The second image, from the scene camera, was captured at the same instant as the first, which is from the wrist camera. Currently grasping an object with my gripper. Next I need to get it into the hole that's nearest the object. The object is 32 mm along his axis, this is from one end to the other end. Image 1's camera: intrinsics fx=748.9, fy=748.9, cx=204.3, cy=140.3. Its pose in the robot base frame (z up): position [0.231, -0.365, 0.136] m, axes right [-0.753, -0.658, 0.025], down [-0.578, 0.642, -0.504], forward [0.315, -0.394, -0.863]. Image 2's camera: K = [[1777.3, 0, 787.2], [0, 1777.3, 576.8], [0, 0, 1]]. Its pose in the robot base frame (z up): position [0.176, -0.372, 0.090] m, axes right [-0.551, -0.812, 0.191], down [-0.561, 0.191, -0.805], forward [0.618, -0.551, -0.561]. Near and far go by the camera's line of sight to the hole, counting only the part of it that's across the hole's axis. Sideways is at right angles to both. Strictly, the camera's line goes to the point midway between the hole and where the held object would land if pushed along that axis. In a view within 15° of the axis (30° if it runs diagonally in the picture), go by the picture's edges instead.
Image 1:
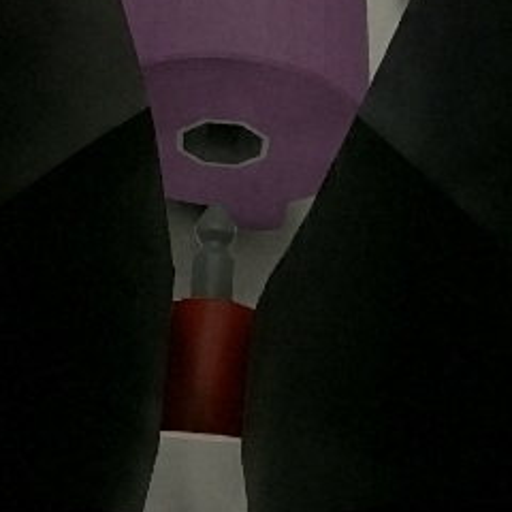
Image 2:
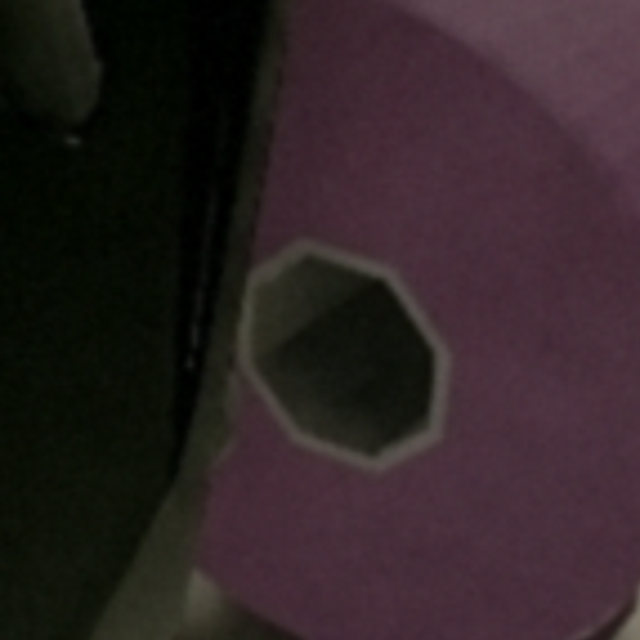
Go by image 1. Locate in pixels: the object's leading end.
(217, 204)
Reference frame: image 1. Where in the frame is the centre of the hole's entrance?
(222, 144)
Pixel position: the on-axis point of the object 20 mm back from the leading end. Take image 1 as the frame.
(206, 345)
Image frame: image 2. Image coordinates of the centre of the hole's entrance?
(341, 359)
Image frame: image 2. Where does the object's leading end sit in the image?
(225, 379)
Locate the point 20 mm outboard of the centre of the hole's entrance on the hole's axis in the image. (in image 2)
(141, 507)
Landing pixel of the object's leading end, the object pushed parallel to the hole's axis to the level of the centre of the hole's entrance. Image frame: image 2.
(345, 297)
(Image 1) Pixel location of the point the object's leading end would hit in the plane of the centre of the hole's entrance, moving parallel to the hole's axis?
(223, 130)
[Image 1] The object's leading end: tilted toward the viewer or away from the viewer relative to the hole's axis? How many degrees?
5 deg toward
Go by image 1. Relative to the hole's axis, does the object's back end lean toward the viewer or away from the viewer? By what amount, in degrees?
5 deg away
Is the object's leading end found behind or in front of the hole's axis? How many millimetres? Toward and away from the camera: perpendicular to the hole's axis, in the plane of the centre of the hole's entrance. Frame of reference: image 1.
4.3 mm in front
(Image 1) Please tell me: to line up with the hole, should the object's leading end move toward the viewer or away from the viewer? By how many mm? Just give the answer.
4.3 mm away
